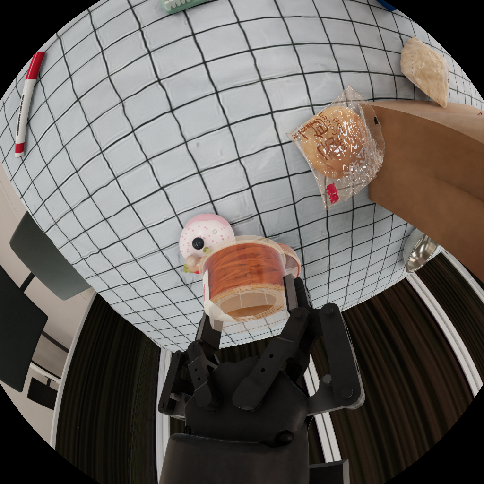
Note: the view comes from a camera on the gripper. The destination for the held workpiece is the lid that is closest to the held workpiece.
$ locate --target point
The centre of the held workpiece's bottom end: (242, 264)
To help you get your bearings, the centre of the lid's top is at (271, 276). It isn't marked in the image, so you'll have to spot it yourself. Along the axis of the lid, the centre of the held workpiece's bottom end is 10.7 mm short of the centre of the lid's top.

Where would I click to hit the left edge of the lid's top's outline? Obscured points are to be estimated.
(239, 284)
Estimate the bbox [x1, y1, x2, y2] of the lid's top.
[239, 251, 301, 296]
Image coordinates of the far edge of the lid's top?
(274, 295)
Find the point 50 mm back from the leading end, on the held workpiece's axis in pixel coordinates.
(250, 312)
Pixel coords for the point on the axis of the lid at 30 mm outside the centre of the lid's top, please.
(277, 296)
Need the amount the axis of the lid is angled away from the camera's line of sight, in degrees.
48°
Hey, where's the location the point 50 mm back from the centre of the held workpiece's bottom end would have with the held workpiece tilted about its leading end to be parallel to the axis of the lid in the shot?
(249, 306)
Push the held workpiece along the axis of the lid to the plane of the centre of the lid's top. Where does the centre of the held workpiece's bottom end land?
(241, 257)
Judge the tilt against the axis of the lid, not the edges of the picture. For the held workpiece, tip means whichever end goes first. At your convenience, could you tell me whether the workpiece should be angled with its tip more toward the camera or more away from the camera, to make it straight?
Away
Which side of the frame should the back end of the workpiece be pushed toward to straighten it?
Right
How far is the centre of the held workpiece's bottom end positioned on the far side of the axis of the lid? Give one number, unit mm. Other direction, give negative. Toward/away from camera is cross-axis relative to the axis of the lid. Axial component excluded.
-40
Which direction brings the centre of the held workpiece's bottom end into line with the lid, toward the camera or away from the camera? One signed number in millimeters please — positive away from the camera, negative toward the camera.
+40
